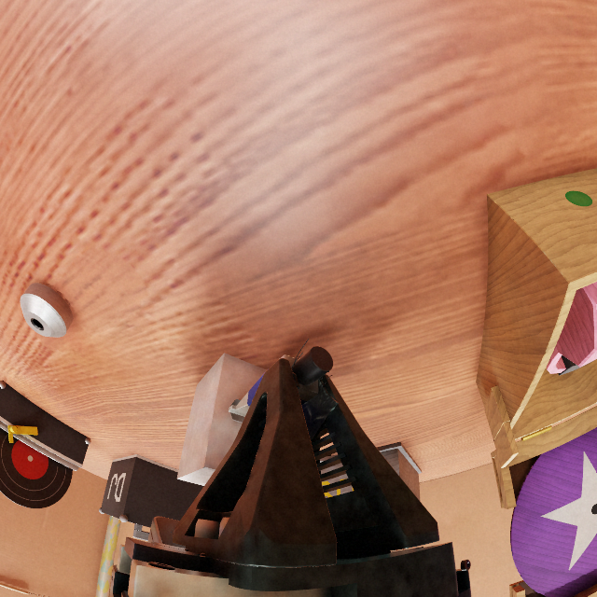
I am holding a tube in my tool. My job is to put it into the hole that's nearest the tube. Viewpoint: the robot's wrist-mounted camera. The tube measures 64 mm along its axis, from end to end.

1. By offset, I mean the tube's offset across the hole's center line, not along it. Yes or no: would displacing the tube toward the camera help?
No
